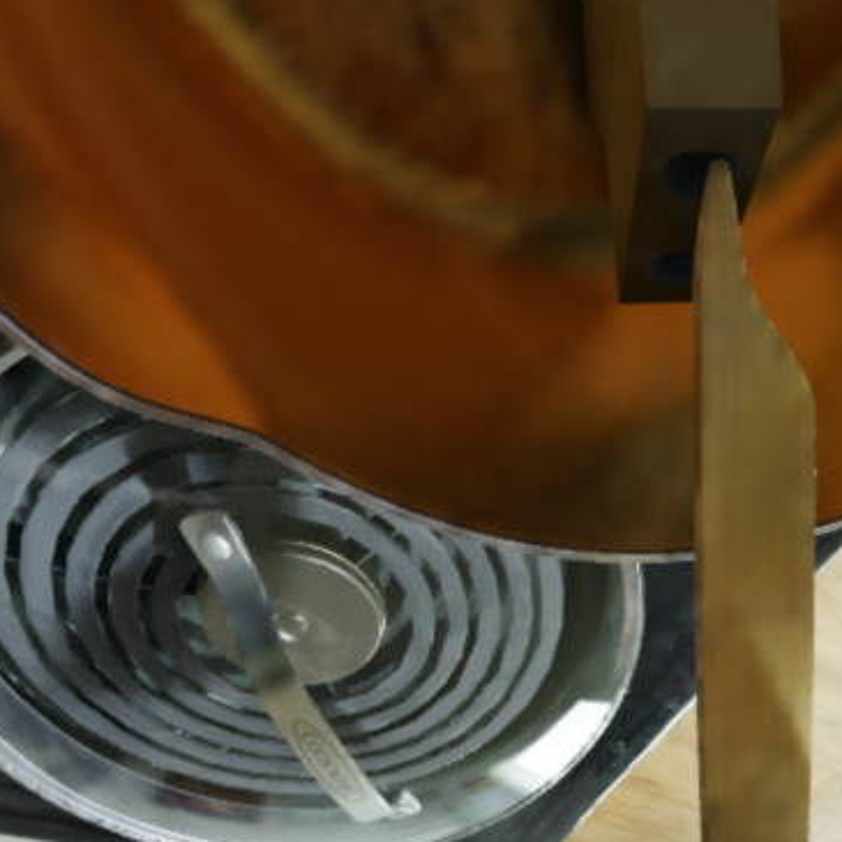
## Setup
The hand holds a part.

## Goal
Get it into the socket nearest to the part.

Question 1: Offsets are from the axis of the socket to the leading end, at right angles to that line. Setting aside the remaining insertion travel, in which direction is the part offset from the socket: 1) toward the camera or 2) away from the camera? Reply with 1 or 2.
1
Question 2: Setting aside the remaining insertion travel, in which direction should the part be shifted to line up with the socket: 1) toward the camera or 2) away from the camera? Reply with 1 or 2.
2
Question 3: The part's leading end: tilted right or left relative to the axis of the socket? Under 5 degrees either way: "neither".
neither
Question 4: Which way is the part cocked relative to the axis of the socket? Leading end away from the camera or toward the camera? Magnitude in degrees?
Away, 5 degrees
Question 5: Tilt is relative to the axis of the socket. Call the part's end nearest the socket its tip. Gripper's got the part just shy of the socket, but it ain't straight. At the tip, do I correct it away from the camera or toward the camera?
Toward
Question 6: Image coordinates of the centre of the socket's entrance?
[699, 176]
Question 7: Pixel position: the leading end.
[718, 167]
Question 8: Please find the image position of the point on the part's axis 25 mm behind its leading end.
[718, 305]
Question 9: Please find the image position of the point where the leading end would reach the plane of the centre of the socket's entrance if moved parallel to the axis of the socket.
[717, 159]
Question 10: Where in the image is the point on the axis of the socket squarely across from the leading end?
[699, 184]
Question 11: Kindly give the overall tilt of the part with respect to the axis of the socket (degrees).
6 degrees
